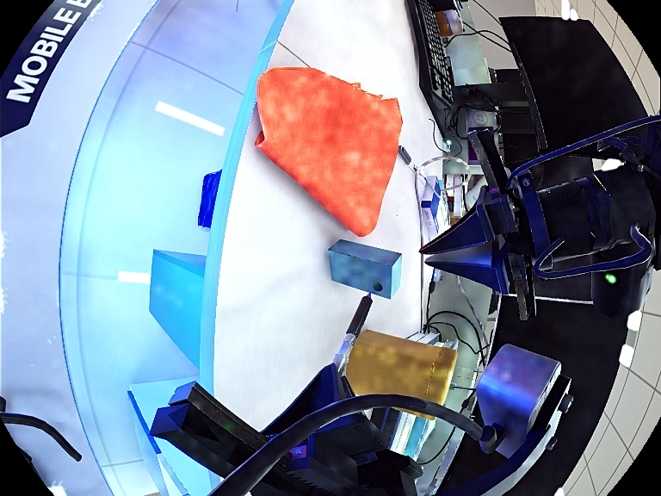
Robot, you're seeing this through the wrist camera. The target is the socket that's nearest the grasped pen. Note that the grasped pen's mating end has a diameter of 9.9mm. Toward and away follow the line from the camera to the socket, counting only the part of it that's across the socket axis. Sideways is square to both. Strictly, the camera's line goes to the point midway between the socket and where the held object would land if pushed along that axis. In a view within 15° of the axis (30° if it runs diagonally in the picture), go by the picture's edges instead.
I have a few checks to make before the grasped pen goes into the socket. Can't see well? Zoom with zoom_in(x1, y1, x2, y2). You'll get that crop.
zoom_in(310, 250, 410, 350)
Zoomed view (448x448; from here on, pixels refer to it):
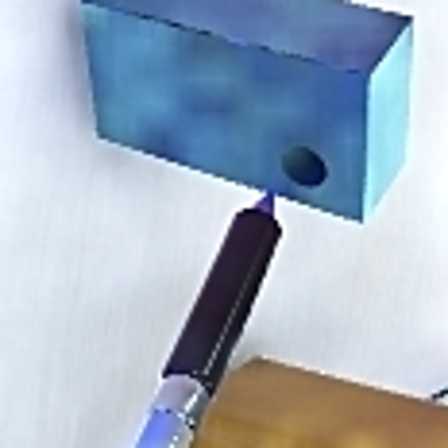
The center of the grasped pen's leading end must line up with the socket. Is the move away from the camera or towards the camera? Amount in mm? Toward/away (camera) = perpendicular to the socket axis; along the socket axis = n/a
Away, 4 mm
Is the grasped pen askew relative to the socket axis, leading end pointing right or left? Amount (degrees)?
Left, 10.8 degrees
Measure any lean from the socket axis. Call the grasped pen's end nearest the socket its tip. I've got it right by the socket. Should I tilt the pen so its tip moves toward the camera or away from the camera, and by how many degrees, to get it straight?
Tip toward the camera, 5.9°
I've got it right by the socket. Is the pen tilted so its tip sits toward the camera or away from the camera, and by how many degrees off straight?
Tip away from the camera, 5.9°
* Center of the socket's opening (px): [303, 166]
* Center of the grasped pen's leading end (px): [271, 192]
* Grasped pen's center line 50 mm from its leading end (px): [190, 380]
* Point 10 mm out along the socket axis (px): [281, 195]
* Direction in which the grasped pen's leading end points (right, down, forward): [0.38, -0.50, 0.78]
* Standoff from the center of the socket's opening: 15 mm
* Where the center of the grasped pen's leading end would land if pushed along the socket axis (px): [304, 149]
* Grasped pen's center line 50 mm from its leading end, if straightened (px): [132, 362]
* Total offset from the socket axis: 5 mm
